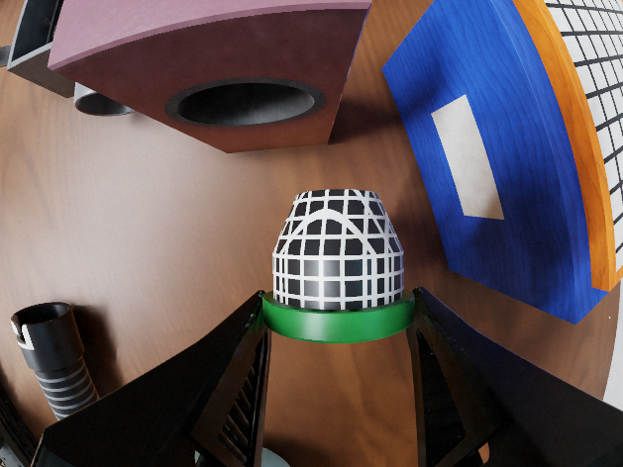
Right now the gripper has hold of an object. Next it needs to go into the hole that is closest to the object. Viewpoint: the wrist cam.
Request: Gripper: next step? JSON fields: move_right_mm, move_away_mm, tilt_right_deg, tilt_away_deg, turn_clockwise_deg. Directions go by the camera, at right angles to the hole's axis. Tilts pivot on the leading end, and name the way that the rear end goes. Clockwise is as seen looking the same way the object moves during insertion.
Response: {"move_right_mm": -26.5, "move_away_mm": 3.5, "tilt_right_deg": 5, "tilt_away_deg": 8, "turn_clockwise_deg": 0}
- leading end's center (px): x=337, y=195
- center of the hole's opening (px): x=245, y=108
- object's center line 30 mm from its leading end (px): x=338, y=294
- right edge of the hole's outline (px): x=314, y=102
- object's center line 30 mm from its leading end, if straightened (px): x=345, y=290
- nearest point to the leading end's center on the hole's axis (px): x=251, y=202
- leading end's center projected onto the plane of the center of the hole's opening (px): x=328, y=98
